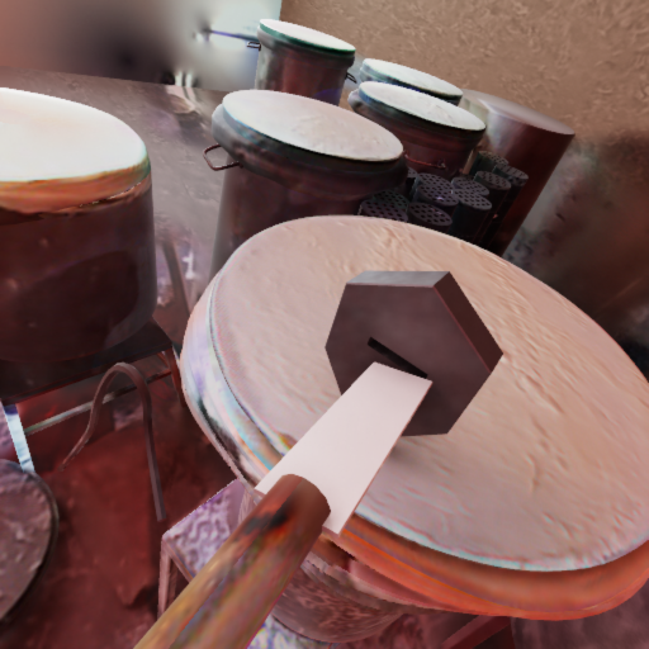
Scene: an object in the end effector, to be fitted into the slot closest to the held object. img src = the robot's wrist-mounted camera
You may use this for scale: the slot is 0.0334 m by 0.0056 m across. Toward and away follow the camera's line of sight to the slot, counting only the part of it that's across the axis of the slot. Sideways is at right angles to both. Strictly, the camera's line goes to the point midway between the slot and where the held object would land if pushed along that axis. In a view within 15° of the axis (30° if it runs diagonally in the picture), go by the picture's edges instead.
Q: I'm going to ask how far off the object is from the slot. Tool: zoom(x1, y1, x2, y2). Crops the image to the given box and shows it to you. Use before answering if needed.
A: zoom(190, 270, 500, 580)
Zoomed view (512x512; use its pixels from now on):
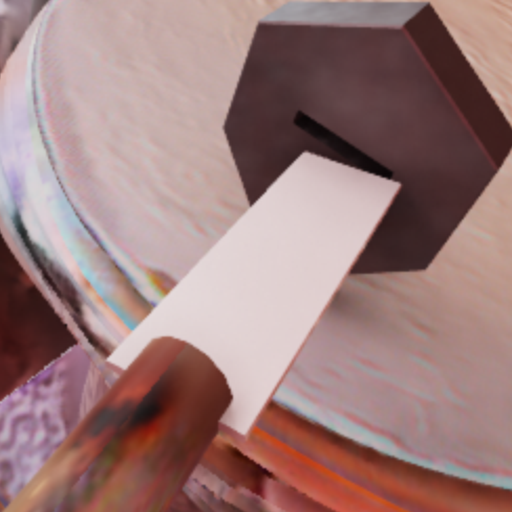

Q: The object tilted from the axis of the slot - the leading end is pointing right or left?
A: left

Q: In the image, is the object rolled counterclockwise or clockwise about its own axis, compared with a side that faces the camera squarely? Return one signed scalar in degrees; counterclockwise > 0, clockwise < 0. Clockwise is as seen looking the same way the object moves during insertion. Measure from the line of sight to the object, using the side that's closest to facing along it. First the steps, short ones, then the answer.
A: Across its leading end, its midline runs from (303, 153) to (401, 186)
Square to the camera, that would run from (309, 138) to (393, 201)
So it's rolled about 22° counterclockwise
Final answer: 22

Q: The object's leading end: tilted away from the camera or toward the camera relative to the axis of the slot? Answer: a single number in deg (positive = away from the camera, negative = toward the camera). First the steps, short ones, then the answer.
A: If it were straight, the object would be seen about 42° from end-on
It's seen about 35° from end-on
Its tail end leans 42 - 35 = 7° toward the camera, so its leading end points away from the camera
Final answer: 7

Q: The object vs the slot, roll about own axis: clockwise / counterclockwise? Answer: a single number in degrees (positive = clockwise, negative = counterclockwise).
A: -15

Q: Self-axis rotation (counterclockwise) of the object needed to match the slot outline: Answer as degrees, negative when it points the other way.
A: -15

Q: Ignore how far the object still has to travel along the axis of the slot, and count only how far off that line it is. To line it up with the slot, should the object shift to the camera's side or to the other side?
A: the camera's side

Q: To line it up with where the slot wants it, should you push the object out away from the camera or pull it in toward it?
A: Pull in
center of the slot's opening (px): (341, 146)
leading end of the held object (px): (350, 169)
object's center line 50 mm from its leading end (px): (277, 266)
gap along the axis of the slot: 3.1 mm
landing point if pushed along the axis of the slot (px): (355, 164)
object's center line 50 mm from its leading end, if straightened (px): (257, 271)
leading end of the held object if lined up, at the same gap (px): (336, 151)
